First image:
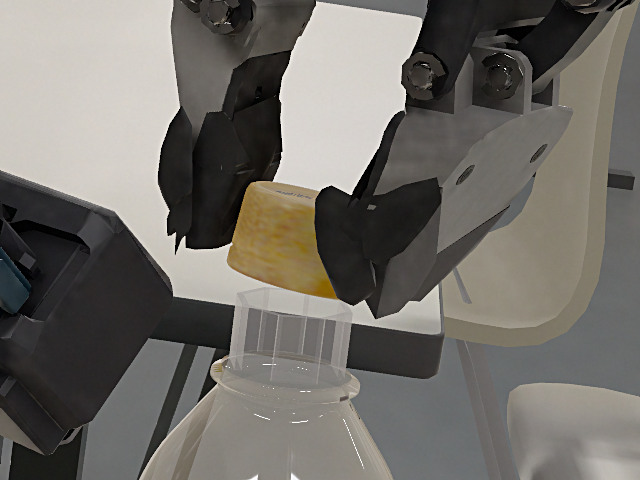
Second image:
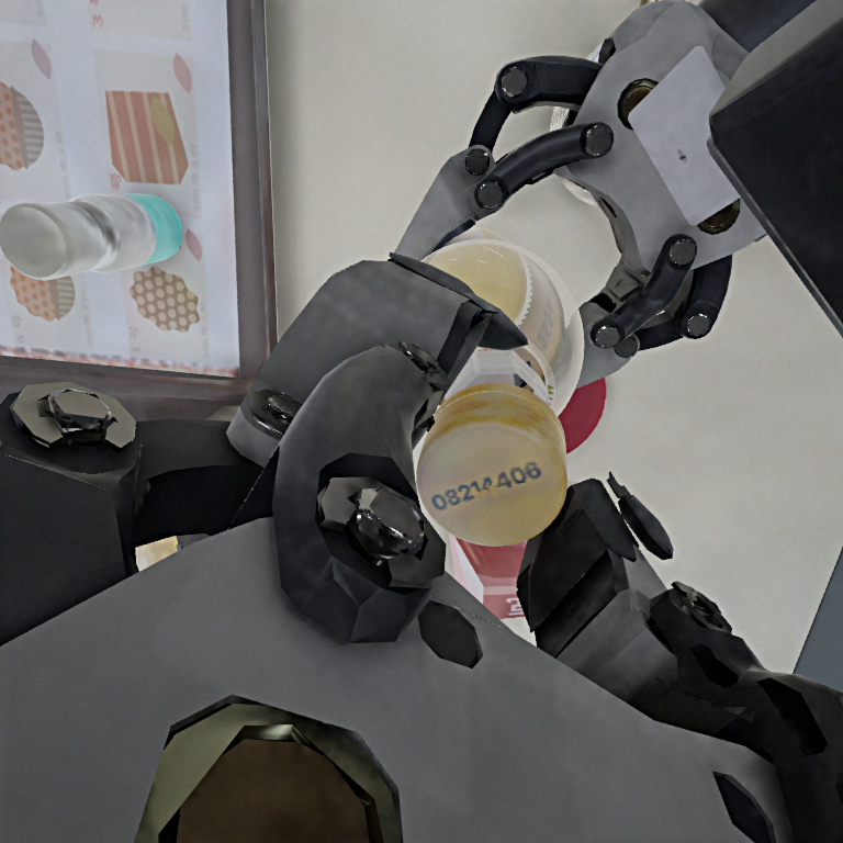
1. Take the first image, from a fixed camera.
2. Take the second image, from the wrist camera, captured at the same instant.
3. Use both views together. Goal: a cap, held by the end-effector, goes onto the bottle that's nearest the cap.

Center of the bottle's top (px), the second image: (497, 417)
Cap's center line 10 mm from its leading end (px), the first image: (308, 232)
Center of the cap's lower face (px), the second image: (494, 445)
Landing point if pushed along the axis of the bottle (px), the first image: (294, 296)
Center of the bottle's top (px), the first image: (294, 302)
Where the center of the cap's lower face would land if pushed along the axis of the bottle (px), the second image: (493, 439)
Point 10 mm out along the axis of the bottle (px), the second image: (501, 435)
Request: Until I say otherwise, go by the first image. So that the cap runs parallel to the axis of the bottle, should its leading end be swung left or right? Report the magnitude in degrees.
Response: 7.0 degrees right
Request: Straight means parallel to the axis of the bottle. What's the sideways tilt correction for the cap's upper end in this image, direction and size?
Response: Left, 7.0°
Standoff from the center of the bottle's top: 3.2 mm
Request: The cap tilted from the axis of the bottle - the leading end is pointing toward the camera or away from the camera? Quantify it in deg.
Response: 5.5 degrees toward
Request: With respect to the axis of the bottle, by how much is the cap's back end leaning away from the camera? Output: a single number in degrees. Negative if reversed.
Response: 5.5
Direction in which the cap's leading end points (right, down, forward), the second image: [0.17, -0.44, 0.88]
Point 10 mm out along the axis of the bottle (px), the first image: (300, 254)
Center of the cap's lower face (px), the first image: (296, 280)
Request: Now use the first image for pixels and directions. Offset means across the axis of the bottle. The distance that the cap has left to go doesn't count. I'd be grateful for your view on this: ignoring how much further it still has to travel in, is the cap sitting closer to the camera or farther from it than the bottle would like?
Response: farther
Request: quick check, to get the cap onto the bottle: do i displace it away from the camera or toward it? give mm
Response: toward the camera, 5.1 mm
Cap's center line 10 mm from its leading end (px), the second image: (491, 469)
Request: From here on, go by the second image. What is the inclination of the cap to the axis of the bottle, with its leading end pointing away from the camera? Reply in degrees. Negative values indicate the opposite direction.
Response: -2.6
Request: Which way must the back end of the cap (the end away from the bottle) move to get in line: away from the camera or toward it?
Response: Toward it
